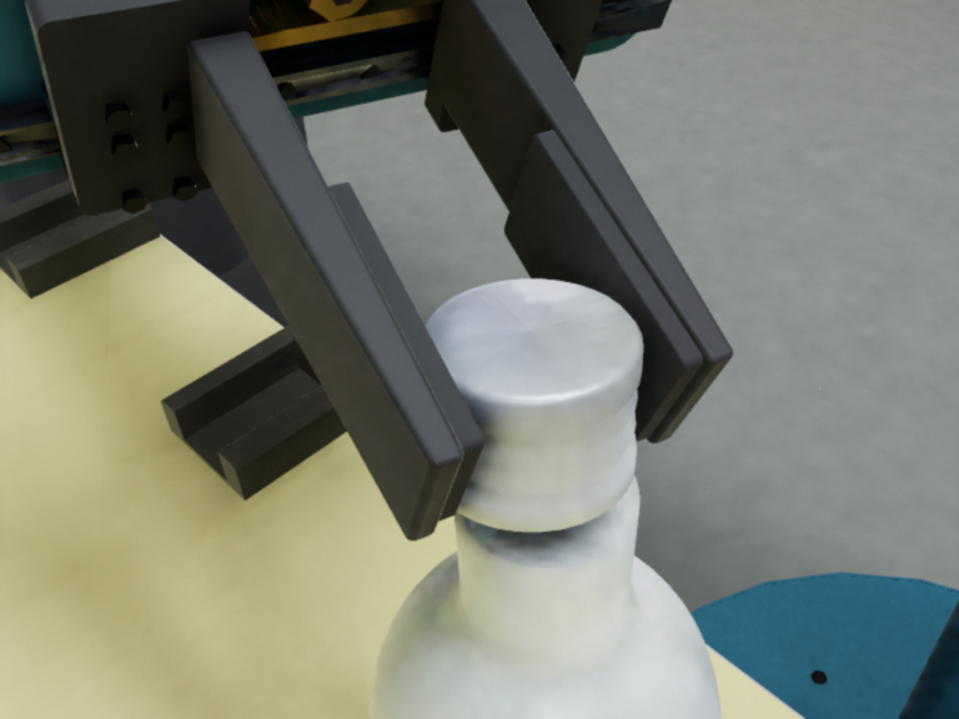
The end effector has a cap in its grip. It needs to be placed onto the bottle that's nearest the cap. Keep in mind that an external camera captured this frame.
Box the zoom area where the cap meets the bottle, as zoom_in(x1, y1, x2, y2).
zoom_in(380, 290, 760, 670)
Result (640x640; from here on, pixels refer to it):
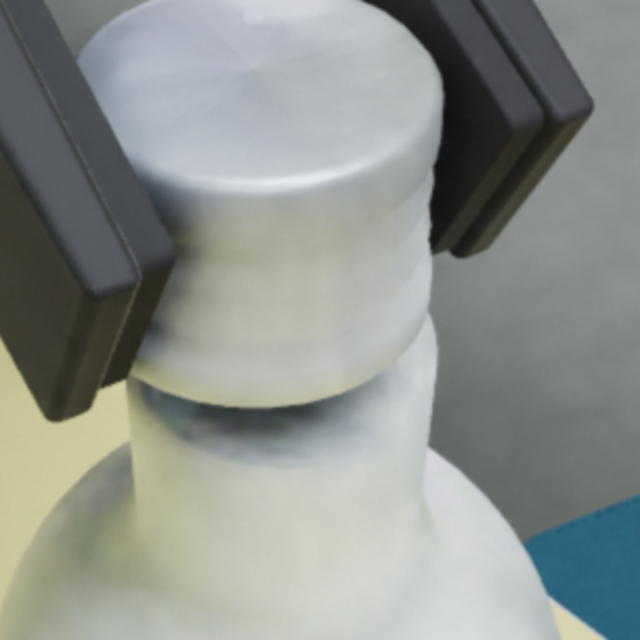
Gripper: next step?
Swing the cap's top 8° toward the camera, pivoting on its bottom. Move the cap 0.0021 m right. Then guide it straight on.
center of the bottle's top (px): (279, 342)
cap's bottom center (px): (254, 295)
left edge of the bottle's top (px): (122, 340)
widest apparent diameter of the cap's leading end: 347 px
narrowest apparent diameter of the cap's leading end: 226 px
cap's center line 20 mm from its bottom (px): (252, 95)
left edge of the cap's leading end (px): (81, 294)
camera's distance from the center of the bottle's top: 14.5 cm
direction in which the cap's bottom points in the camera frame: [0.04, 0.83, 0.56]
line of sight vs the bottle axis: 40°
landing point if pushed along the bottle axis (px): (254, 345)
